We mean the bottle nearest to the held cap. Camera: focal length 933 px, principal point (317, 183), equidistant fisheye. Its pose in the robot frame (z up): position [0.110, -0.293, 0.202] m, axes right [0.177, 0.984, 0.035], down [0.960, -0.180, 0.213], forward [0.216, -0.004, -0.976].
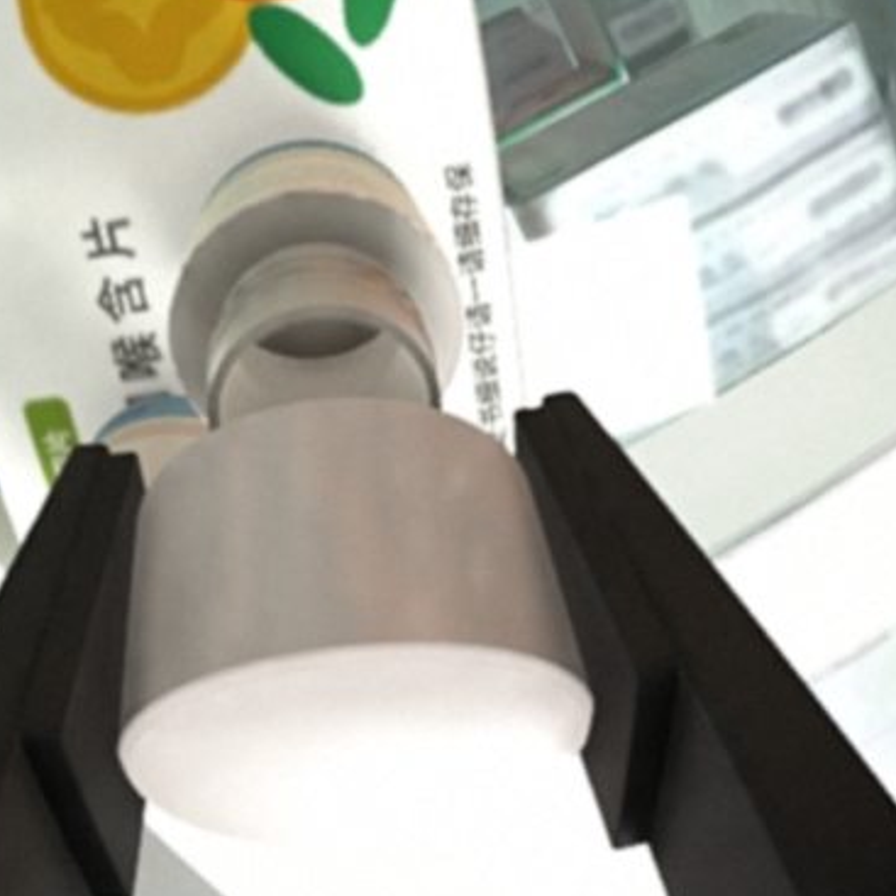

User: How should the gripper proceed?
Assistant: Swing the held cap's back end 18° toward the viewer, pivoting on its leading end. Shift the held cap 0.81 cm toward the viewer. Then guide it straight on.
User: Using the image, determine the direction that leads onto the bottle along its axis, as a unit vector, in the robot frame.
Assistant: [0.00, 0.00, -1.00]
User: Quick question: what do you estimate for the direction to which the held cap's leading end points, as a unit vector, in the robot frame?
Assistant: [-0.30, 0.02, -0.95]
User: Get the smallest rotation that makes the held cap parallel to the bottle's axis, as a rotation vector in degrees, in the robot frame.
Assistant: [-1, -18, 0]
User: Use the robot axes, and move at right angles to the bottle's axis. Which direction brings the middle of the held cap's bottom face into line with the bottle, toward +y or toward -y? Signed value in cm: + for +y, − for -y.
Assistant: +0.08
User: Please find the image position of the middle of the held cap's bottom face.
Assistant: (336, 537)
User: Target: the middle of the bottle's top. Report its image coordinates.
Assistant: (324, 414)
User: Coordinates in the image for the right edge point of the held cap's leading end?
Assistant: (530, 513)
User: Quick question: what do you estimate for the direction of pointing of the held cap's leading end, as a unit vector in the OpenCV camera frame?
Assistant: [-0.06, -0.50, 0.87]
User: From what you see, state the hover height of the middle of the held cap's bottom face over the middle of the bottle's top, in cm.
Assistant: 1.25
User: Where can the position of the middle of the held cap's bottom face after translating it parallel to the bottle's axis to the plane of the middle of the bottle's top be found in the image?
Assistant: (330, 477)
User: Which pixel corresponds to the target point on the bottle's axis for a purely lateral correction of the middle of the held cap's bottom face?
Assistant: (330, 470)
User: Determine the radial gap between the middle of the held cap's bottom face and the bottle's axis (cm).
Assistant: 0.81
